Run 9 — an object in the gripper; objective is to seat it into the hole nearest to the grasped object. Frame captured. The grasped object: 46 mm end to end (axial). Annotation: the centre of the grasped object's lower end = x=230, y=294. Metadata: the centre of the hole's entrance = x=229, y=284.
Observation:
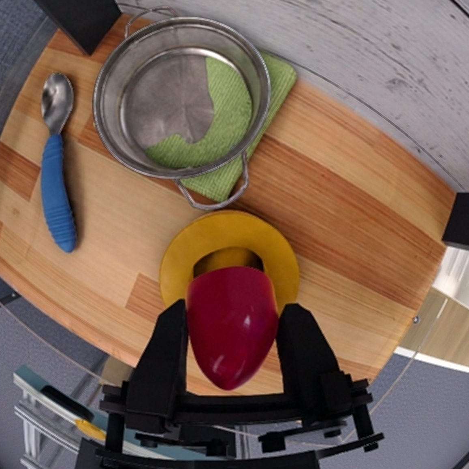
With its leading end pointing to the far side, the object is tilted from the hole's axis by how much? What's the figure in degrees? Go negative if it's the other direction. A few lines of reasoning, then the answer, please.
If it were straight, the object would be seen about 21° from end-on
It's seen about 53° from end-on
Its rear end leans 53 - 21 = 32° to the far side, so its leading end points to the near side
=> -32
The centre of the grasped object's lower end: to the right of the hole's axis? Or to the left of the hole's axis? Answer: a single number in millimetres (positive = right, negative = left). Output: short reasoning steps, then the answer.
Leading end at x=230, y=294, hole at x=229, y=284
Gap along the axis ≈ 13.7 mm
Pushed straight in, it lands at x=229, y=285
Its miss has a component of 0.3 px right
Scale that way ≈ 1.89 px/mm
Offset = 0.3 / 1.89 = 0.2 mm
=> 0.2
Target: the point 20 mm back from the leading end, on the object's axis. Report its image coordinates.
x=232, y=330
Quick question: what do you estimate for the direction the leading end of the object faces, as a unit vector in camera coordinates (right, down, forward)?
[-0.05, -0.57, 0.82]
